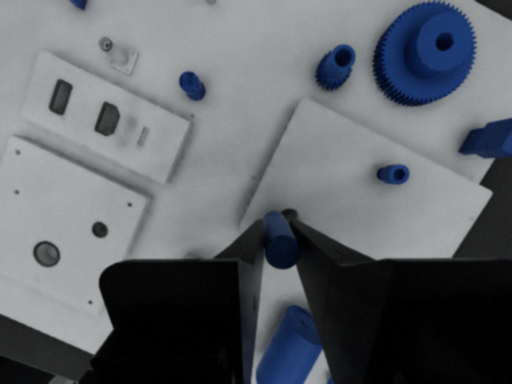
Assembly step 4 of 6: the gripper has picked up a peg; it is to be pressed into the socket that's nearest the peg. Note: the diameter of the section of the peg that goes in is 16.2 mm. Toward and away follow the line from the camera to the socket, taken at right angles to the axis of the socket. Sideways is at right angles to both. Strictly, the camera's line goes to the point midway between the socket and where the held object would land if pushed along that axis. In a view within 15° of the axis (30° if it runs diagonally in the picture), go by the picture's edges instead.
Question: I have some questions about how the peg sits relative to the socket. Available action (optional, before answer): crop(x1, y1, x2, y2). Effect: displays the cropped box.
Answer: crop(240, 180, 340, 280)
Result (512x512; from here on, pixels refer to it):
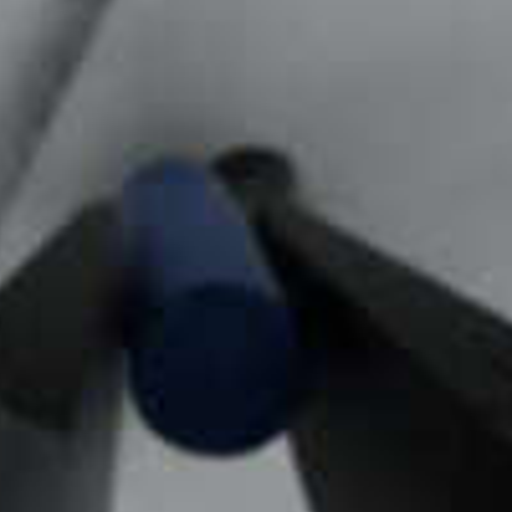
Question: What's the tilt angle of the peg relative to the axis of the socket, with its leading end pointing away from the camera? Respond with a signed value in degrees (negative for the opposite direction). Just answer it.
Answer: -1
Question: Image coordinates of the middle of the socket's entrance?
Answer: (252, 204)
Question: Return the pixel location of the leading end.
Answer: (173, 211)
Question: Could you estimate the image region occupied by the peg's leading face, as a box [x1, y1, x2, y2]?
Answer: [116, 155, 230, 266]
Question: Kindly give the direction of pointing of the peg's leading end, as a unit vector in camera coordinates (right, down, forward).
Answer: [0.00, -0.12, 0.99]
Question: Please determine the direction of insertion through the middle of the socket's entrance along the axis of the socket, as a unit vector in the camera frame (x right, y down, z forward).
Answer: [0.02, -0.11, 0.99]
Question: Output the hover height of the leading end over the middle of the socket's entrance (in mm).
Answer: 2 mm
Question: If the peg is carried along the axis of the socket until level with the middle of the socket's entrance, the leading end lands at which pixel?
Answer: (172, 207)
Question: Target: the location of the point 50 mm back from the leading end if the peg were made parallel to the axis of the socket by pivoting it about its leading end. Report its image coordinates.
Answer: (217, 370)
